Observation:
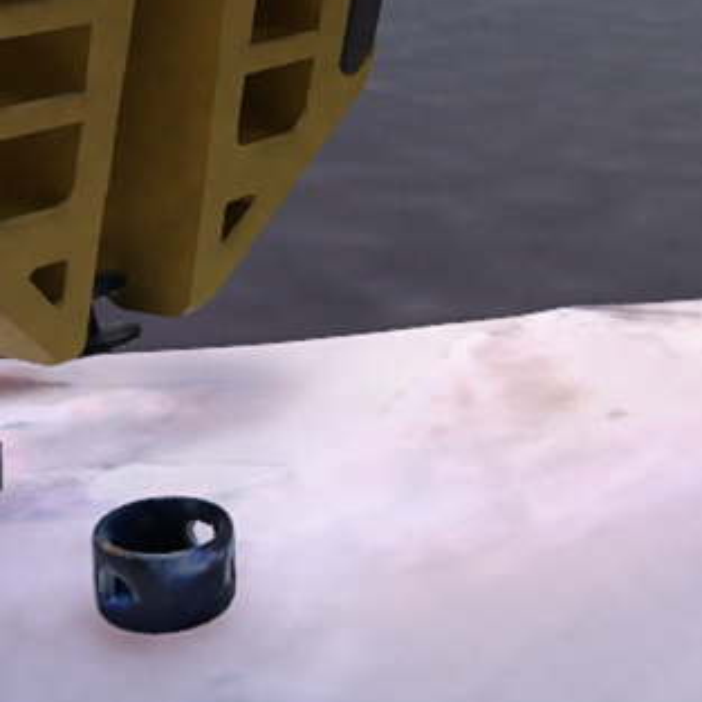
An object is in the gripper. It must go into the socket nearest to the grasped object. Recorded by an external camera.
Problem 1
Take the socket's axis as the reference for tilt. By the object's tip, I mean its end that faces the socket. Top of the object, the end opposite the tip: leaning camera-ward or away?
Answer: Away
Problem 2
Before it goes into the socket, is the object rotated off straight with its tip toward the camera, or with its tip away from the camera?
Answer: It's rotated with its tip toward the camera.
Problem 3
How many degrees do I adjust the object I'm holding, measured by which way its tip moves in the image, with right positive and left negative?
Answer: -10°
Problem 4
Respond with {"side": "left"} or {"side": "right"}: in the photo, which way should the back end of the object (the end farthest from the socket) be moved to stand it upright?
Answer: {"side": "right"}
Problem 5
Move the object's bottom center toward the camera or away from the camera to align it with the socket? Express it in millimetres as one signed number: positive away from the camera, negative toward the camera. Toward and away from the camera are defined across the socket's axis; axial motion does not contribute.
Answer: -4.5
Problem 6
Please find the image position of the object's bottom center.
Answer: (84, 346)
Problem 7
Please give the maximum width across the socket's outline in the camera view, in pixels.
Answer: 117 px
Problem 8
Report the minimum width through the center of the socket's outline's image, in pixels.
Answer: 53 px
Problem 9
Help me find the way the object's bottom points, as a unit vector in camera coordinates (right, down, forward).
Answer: [0.16, 0.96, 0.22]
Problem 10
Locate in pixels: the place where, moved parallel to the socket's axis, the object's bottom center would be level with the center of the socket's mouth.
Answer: (94, 514)
